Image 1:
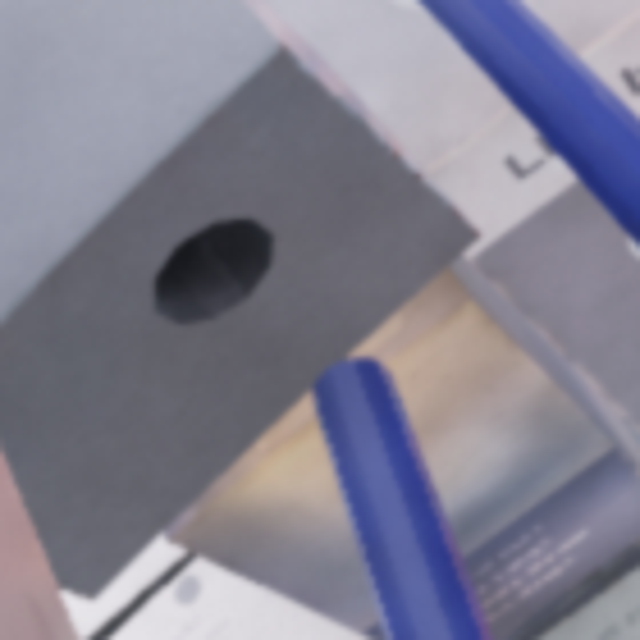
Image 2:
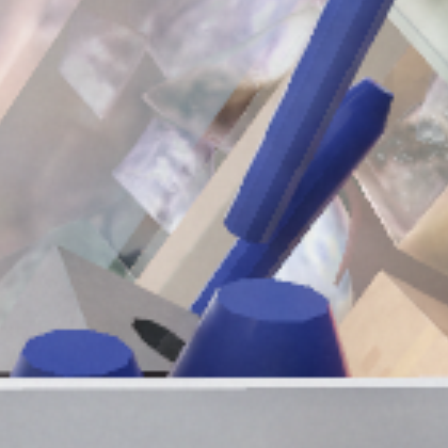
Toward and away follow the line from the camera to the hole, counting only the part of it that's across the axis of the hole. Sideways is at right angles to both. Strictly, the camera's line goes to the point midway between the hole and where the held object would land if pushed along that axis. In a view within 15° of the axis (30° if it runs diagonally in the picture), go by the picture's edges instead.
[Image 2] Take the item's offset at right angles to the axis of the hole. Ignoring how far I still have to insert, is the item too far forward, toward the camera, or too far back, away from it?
It's too far back.

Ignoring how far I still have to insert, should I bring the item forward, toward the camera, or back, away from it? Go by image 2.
I should bring it forward.

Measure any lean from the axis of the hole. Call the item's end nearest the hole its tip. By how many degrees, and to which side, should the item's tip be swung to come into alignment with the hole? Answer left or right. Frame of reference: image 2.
8 degrees, left

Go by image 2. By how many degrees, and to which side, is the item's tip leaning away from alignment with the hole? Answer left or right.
8 degrees, right

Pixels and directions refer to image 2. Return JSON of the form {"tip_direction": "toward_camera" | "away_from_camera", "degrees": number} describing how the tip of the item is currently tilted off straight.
{"tip_direction": "away_from_camera", "degrees": 16}

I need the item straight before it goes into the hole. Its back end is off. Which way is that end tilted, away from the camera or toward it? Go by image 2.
Toward the camera.

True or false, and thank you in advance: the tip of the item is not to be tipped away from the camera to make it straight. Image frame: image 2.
True
